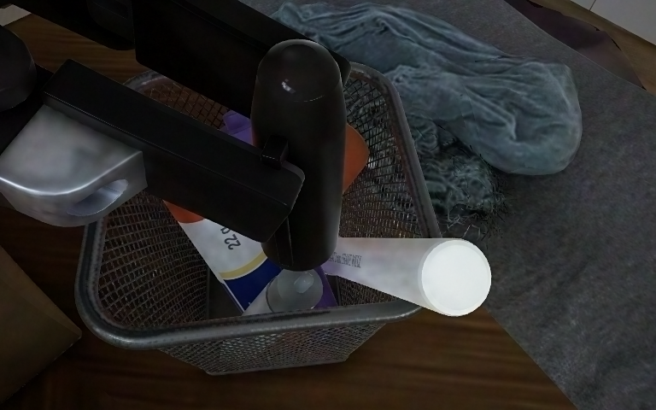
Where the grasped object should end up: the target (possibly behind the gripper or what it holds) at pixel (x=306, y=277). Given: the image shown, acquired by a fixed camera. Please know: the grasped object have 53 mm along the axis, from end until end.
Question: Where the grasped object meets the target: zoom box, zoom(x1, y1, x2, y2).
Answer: zoom(200, 150, 360, 310)
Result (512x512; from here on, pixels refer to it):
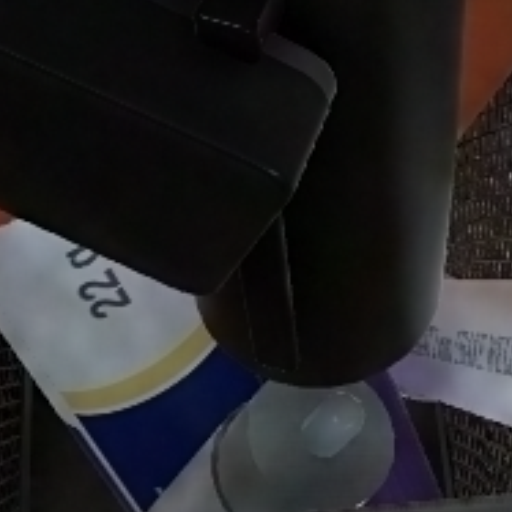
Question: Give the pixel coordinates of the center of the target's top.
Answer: (341, 407)
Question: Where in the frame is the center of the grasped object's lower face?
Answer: (318, 275)
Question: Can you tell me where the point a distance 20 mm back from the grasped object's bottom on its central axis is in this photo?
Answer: (317, 123)
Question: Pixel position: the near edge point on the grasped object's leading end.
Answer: (316, 390)
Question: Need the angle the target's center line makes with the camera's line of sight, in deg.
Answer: 25
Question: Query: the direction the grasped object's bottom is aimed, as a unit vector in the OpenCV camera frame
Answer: [-0.05, 0.54, 0.84]
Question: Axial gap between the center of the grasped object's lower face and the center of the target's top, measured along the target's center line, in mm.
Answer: 22.2 mm
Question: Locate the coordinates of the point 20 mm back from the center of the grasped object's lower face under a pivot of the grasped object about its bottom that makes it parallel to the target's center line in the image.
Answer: (318, 116)
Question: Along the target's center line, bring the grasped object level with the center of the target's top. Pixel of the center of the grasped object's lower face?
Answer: (318, 402)
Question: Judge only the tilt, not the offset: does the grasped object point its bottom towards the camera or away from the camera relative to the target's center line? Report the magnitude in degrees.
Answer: 1° away
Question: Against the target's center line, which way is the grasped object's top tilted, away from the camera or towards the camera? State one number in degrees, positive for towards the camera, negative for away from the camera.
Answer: +1
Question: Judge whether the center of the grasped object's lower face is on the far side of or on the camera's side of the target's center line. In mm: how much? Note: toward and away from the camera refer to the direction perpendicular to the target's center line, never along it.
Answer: 0.5 mm to the far side
